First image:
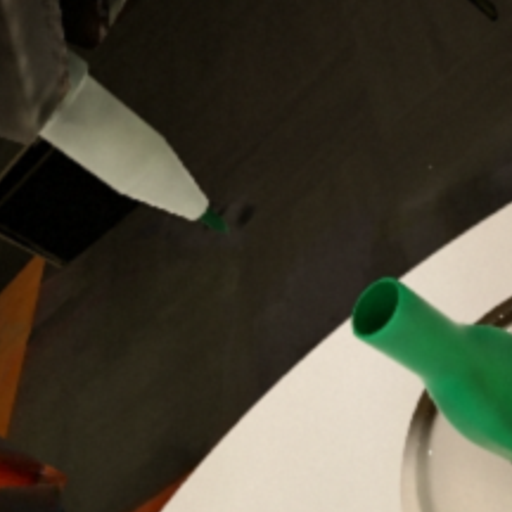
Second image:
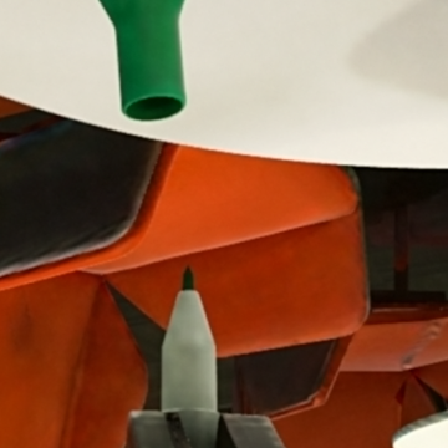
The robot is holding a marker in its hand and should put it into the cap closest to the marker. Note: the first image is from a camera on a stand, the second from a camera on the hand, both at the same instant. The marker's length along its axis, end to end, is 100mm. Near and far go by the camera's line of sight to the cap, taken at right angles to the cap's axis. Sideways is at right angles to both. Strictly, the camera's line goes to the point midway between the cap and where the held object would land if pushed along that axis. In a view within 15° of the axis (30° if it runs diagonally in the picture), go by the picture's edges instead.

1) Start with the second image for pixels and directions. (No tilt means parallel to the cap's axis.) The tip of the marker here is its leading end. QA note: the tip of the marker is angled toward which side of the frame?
Right
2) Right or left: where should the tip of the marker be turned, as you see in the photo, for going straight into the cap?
left
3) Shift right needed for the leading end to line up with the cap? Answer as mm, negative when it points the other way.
-3.3
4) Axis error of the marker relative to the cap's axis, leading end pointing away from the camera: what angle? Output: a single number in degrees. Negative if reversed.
1
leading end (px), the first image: (230, 233)
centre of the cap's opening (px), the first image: (375, 307)
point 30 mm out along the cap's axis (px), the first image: (218, 200)
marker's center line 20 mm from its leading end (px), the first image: (97, 131)
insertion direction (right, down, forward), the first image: [0.67, 0.43, 0.61]
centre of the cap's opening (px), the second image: (154, 108)
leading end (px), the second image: (188, 263)
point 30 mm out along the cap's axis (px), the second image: (168, 282)
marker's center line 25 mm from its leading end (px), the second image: (188, 416)
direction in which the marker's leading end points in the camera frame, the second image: [0.03, -0.98, 0.21]
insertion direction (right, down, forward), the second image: [-0.05, -0.98, 0.20]
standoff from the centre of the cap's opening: 27.0 mm
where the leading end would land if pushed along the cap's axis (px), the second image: (174, 106)
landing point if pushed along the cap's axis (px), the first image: (372, 326)
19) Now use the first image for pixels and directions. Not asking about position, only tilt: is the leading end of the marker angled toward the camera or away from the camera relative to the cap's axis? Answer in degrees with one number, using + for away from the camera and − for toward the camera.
-2
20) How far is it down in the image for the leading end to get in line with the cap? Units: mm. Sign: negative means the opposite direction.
-2.7
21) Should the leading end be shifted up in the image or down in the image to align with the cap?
up
